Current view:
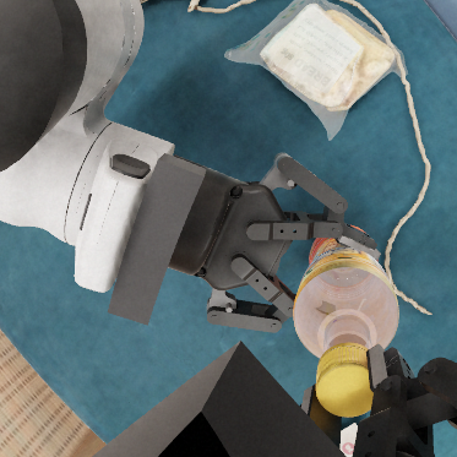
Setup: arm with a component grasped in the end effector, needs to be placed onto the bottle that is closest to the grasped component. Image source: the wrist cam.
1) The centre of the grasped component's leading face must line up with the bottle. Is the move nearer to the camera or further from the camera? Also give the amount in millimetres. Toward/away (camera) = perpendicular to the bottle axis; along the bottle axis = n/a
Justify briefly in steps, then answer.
Leading end at (348, 370), bottle at (347, 353)
Gap along the axis ≈ 7.3 mm
Pushed straight on, it lands at (348, 363)
Its miss has a component of 9.9 px further from the camera
Scale that way ≈ 1.74 px/mm
Offset = 9.9 / 1.74 = 5.7 mm
So: 5.7 mm nearer
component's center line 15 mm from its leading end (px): (348, 385)
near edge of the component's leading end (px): (347, 342)
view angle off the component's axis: 29 degrees
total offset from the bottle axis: 5.7 mm
